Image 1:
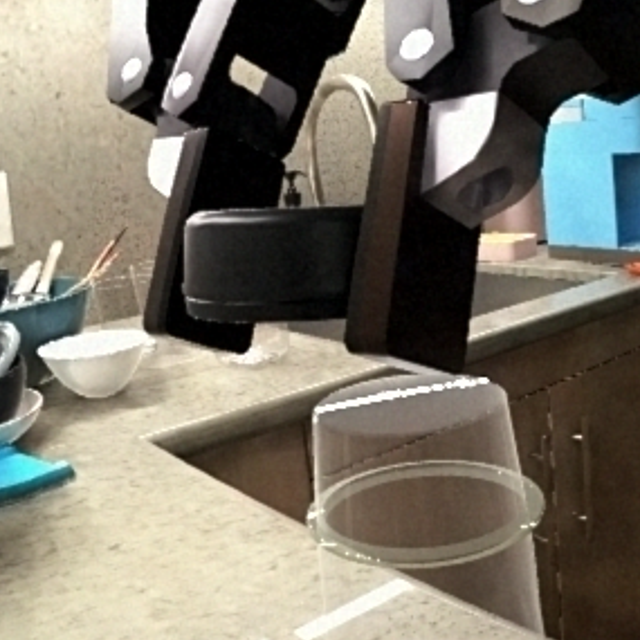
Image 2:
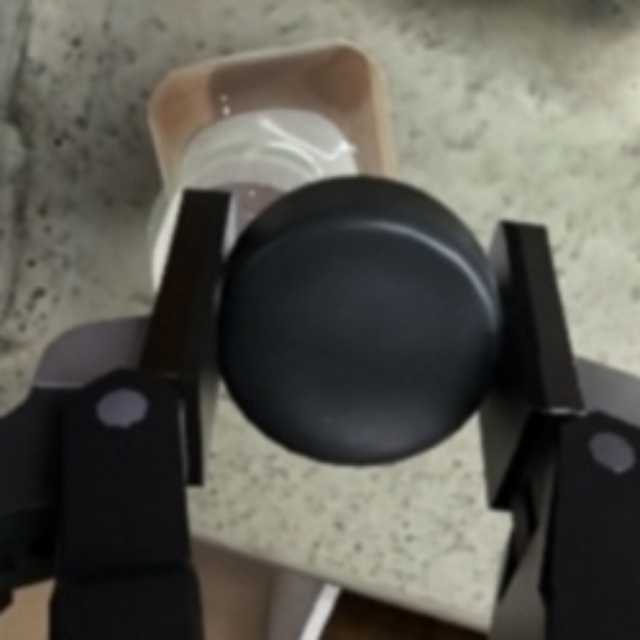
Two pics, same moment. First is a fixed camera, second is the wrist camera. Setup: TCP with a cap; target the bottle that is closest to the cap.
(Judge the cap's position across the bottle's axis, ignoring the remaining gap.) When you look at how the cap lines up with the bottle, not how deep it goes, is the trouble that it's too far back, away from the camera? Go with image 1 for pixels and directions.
Yes
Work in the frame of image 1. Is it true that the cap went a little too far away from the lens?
Yes
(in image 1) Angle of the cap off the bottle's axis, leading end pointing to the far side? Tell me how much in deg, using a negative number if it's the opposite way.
-5
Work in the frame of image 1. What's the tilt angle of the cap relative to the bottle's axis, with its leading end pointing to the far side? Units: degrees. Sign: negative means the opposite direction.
-5
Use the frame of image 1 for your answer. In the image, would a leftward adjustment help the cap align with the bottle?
No
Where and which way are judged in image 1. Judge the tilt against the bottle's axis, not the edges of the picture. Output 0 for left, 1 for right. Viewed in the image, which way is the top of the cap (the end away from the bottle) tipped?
1
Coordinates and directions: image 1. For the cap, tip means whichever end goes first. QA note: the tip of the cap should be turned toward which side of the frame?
Right
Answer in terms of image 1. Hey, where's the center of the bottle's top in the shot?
[409, 400]
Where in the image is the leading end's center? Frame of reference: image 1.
[306, 307]
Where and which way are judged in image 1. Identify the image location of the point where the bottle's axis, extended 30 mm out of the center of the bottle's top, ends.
[391, 210]
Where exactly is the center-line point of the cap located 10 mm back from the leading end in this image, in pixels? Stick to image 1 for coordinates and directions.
[303, 246]
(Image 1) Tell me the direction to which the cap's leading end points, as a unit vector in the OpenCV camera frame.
[0.03, 1.00, 0.05]
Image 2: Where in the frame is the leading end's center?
[356, 303]
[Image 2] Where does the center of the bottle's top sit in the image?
[246, 276]
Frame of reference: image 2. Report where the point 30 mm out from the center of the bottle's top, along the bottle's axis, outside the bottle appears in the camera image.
[224, 340]
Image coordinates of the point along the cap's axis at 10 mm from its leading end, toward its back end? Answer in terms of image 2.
[358, 333]
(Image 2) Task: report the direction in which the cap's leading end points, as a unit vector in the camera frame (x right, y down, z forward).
[-0.03, -0.43, 0.90]
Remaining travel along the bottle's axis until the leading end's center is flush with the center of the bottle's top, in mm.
14.7 mm
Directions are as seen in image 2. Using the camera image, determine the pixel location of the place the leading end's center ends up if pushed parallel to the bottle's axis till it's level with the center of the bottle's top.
[354, 275]
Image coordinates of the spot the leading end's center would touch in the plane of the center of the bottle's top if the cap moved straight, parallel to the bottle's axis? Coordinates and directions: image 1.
[317, 392]
